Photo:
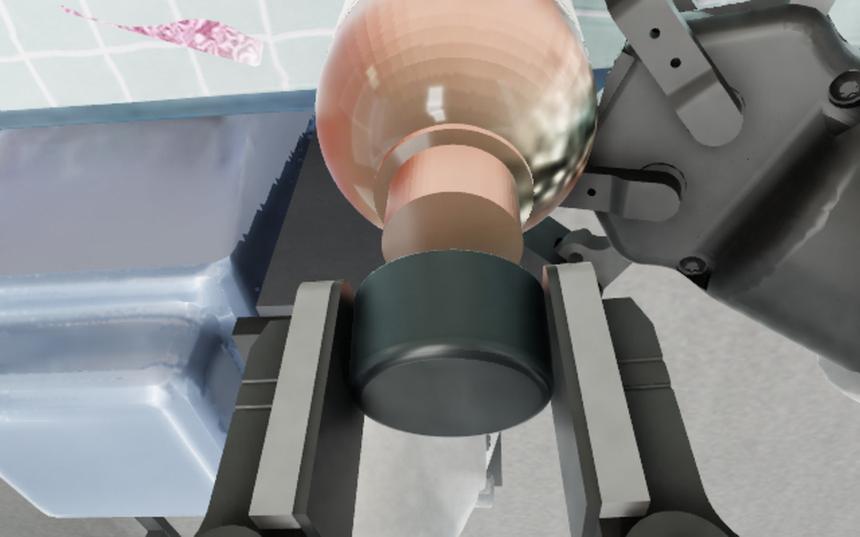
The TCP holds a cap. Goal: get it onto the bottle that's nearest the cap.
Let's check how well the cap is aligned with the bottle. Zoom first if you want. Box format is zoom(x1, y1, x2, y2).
zoom(260, 110, 640, 490)
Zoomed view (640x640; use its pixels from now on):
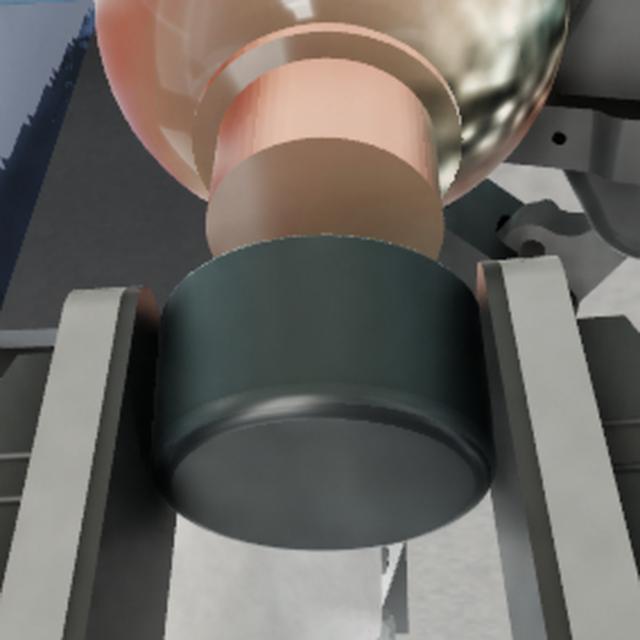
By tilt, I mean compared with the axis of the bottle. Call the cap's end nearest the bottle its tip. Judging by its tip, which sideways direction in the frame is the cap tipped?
Left
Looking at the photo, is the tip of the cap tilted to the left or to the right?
To the left.
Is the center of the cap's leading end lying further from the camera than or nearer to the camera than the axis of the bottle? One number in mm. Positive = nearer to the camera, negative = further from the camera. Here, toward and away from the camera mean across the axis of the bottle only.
-0.4
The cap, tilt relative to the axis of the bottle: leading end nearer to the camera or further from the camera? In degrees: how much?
nearer, 9 degrees
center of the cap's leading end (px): (320, 332)
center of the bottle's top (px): (324, 233)
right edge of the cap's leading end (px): (481, 332)
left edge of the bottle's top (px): (204, 230)
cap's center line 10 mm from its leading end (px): (321, 425)
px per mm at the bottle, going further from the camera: 7.1
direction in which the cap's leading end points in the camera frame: [0.01, -0.80, 0.60]
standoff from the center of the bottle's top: 13.8 mm
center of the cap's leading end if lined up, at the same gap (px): (322, 329)
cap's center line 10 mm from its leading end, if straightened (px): (318, 414)
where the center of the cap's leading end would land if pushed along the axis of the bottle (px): (323, 236)
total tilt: 10 degrees
